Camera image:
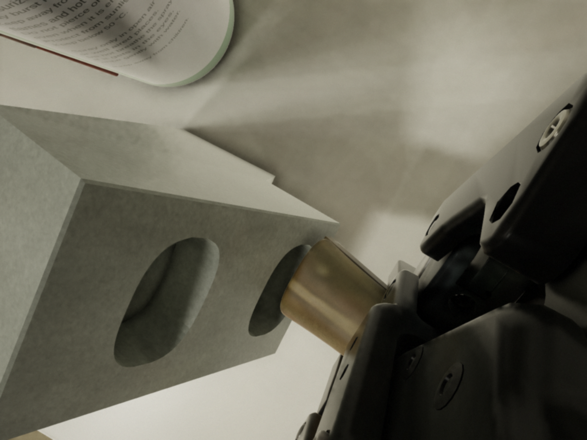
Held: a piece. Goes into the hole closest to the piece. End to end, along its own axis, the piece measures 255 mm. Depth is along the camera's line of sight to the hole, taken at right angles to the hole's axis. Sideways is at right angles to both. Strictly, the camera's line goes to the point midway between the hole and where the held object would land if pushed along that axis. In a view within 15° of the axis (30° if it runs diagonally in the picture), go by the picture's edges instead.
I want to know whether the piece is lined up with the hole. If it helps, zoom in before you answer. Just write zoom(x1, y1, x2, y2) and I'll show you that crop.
zoom(190, 150, 440, 400)
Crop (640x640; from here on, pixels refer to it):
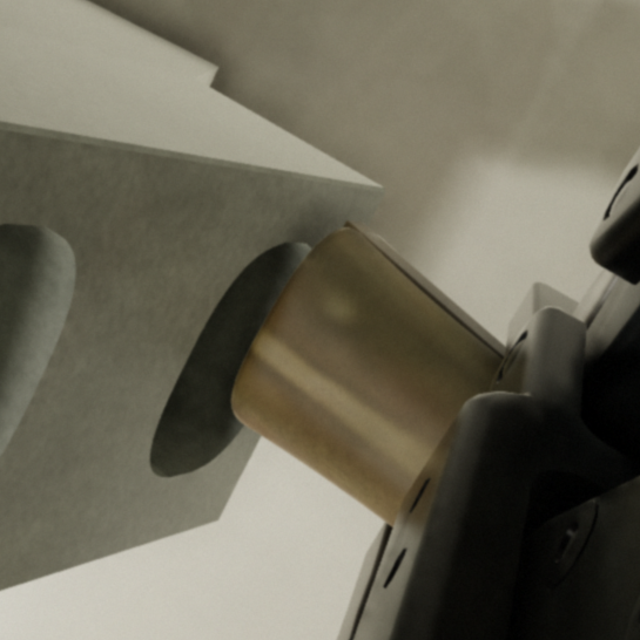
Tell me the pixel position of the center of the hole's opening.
(237, 361)
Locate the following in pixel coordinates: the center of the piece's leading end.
(297, 317)
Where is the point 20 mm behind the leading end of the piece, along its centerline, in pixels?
(405, 402)
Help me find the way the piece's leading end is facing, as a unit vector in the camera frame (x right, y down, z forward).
[-0.70, -0.50, 0.50]
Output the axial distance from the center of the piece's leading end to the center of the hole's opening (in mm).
3.2 mm
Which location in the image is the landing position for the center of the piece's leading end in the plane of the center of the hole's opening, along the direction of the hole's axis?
(280, 306)
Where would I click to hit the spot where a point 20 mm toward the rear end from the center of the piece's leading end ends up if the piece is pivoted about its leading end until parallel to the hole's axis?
(412, 394)
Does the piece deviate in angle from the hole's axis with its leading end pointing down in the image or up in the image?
up
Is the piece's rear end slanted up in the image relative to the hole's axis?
no
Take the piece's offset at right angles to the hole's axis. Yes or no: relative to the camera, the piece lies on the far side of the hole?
Yes
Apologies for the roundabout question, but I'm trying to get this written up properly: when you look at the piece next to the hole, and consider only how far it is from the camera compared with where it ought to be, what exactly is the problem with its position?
It's too far from the camera
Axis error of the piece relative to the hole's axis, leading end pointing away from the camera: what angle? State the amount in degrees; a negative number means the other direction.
1
